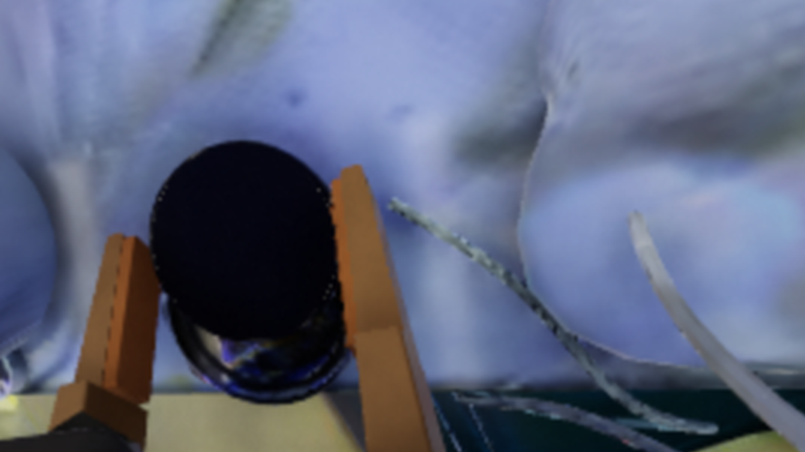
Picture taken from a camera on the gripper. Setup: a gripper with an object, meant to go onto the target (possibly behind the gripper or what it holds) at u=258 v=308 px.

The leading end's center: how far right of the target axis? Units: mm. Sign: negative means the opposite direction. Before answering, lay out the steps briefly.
Leading end at (244, 243), target at (258, 308)
Gap along the axis ≈ 8.1 mm
Pushed straight on, it lands at (255, 237)
Its miss has a component of 4.1 px left
Scale that way ≈ 4.08 px/mm
Offset = 4.1 / 4.08 = 1.0 mm
=> -1.0

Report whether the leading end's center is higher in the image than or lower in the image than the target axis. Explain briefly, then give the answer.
Leading end at (244, 243), target at (258, 308)
Gap along the axis ≈ 8.1 mm
Pushed straight on, it lands at (255, 237)
Its miss has a component of 70.0 px up in the image
Scale that way ≈ 4.16 px/mm
Offset = 70.0 / 4.16 = 16.8 mm
=> higher

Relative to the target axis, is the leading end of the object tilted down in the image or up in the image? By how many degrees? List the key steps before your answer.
Leading end at (244, 243)
10 mm back along its center line: (228, 252)
If it were straight, that would be at (228, 251)
The difference has a component of 1.2 px down in the image
At about 4.85 px/mm, that's 1.2 / 4.85 = 0.2 mm
Its rear end leans asin(0.2 / 10) = 1° that way, so its leading end points up in the image
=> up, 1 degree
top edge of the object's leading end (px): (243, 139)
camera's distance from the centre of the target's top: 13.4 cm
